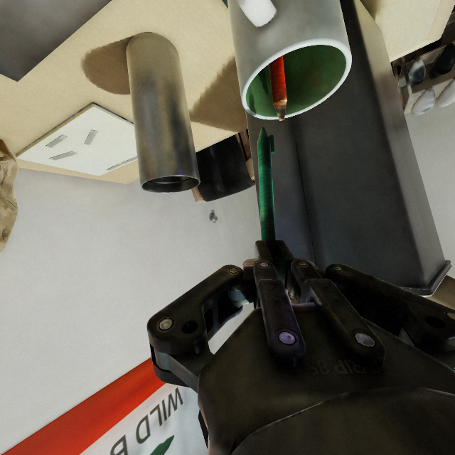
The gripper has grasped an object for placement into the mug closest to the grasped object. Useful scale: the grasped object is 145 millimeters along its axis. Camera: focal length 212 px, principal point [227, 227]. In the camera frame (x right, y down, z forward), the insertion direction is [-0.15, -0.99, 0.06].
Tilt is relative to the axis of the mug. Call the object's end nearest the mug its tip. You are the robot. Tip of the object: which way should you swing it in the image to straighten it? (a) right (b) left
b

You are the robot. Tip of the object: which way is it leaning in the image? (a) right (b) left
a

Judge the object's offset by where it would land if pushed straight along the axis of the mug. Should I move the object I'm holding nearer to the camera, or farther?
I should move it nearer.

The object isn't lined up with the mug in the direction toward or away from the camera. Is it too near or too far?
Too far

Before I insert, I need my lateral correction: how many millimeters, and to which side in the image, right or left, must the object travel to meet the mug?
29.9 mm, right

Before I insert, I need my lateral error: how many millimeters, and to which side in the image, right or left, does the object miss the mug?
29.9 mm, left

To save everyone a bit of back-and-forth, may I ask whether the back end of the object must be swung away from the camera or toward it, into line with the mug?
Away

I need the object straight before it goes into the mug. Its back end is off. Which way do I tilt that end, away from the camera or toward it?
Away from the camera.
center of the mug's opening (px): [292, 89]
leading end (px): [263, 128]
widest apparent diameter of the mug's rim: 110 px
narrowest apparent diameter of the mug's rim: 58 px
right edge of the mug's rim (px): [346, 71]
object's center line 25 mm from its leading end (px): [264, 151]
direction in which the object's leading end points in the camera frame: [0.00, -0.97, 0.25]
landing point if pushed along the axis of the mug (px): [260, 113]
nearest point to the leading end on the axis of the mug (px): [296, 106]
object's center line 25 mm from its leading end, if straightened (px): [267, 153]
